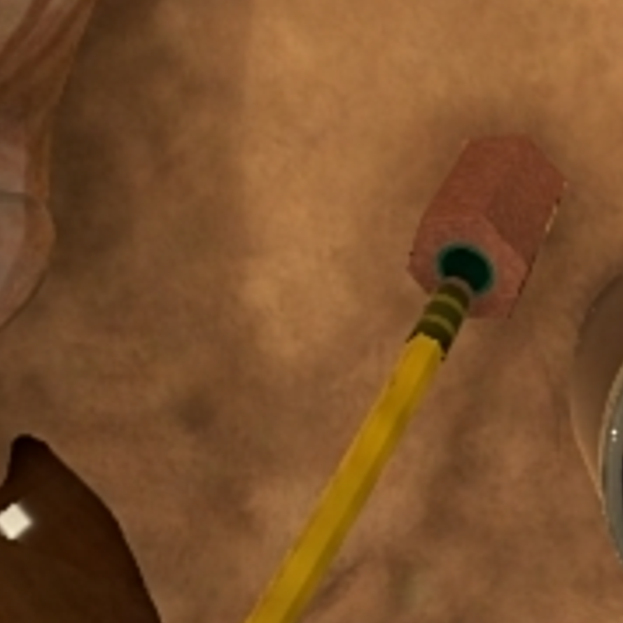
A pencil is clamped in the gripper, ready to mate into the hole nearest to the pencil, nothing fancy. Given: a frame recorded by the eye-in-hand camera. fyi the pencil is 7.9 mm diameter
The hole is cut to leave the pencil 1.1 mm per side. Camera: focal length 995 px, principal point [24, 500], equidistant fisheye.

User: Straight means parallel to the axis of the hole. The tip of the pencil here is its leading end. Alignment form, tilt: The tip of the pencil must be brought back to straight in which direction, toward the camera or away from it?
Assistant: The tip must be brought back 8° away from the camera.

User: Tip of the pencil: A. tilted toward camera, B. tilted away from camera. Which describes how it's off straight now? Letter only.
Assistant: A

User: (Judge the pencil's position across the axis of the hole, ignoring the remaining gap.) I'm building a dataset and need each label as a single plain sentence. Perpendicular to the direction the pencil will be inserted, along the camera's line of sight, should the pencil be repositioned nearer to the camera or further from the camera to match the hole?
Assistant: It should be repositioned further from the camera.

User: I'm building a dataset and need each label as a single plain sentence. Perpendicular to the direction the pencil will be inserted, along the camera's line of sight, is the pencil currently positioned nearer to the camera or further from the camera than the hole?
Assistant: It is positioned nearer to the camera.

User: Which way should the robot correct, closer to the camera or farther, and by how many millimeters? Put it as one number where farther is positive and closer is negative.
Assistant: +3.2 mm
